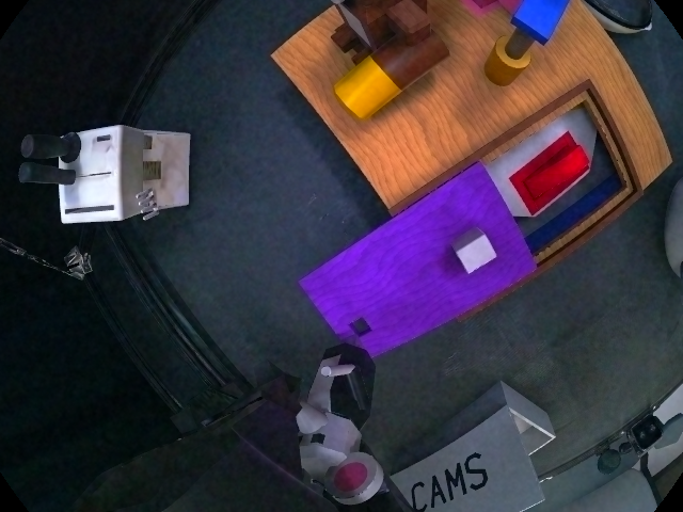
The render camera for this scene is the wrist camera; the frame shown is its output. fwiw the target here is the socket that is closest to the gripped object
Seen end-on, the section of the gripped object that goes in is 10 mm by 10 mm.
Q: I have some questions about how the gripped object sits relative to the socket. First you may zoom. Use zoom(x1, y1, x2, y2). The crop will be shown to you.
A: zoom(310, 290, 420, 400)
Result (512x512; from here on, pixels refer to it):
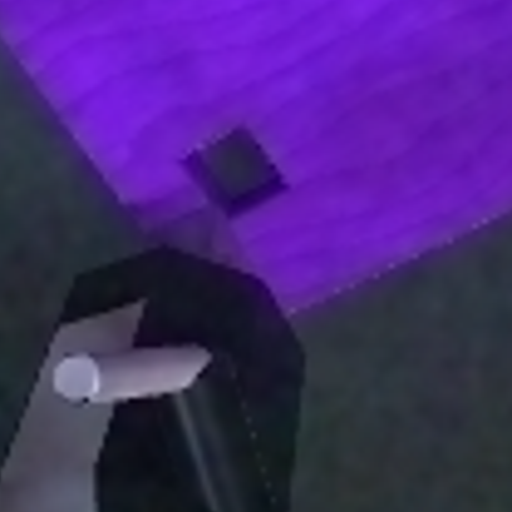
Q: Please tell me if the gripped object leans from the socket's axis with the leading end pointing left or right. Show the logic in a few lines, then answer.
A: Leading end at (205, 233)
30 mm back along its center line: (167, 385)
If it were straight, that would be at (137, 381)
The difference has a component of 28.5 px right
At about 9.54 px/mm, that's 28.5 / 9.54 = 3.0 mm
Its tail end leans asin(3.0 / 30) = 6° that way, so its leading end points left
=> Left
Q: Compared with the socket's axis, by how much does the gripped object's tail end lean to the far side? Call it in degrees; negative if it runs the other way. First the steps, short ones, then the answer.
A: Leading end at (205, 233)
30 mm back along its center line: (167, 385)
If it were straight, that would be at (137, 381)
The difference has a component of 7.7 px to the near side
At about 7.0 px/mm, that's 7.7 / 7.0 = 1.1 mm
Its tail end leans asin(1.1 / 30) = 2° that way, so its leading end points to the far side
=> -2
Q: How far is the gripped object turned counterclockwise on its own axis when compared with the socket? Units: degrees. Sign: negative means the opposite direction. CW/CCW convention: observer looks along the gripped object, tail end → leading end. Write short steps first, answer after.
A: Across its leading end, its midline runs from (176, 243) to (234, 223)
Matched to the socket, that would run from (178, 247) to (232, 219)
So it's rolled about 8° clockwise
=> -8
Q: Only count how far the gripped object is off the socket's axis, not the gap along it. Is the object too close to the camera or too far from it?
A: Too close
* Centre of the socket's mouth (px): (233, 174)
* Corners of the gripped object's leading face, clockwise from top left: (161, 218), (220, 197), (248, 248), (191, 268)
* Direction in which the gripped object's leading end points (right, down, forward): [0.17, -0.26, 0.95]
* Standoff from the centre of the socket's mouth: 25.8 mm
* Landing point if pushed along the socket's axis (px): (247, 137)
